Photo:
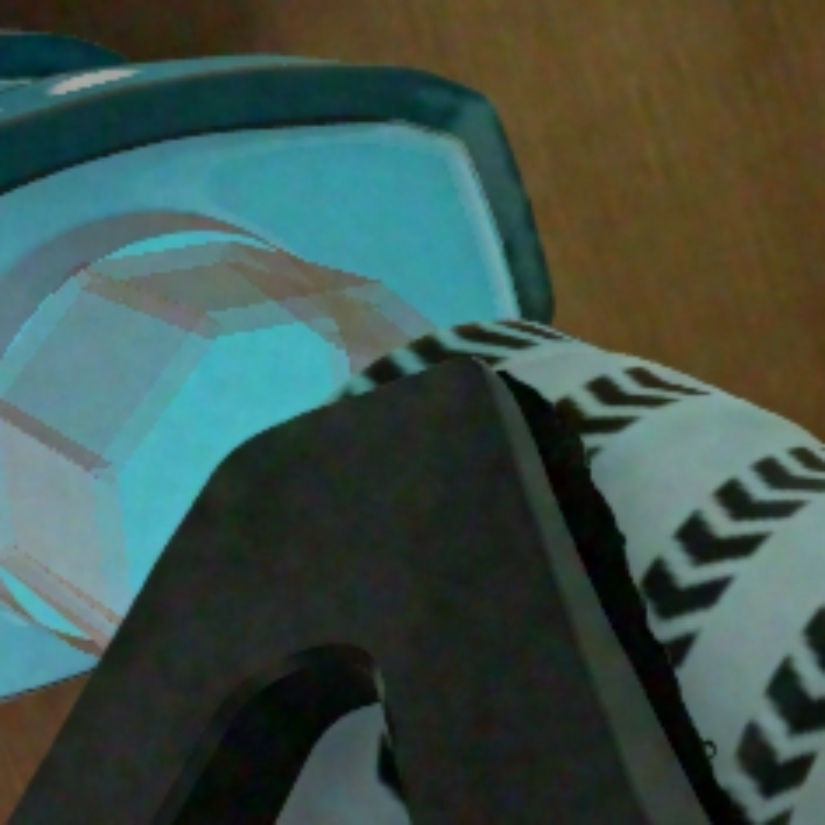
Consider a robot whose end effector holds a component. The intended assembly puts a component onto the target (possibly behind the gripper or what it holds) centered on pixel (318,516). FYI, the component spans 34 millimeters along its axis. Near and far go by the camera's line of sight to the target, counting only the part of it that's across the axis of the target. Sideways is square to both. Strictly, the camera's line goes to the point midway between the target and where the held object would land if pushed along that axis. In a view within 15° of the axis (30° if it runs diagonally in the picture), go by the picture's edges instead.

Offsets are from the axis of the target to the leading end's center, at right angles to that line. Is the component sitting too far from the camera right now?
Yes
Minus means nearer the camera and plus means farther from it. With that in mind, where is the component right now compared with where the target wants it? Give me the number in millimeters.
+3 mm
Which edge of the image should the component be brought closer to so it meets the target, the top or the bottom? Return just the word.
top
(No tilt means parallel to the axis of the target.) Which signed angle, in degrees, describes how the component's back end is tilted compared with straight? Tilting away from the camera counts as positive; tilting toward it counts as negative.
+18.3°
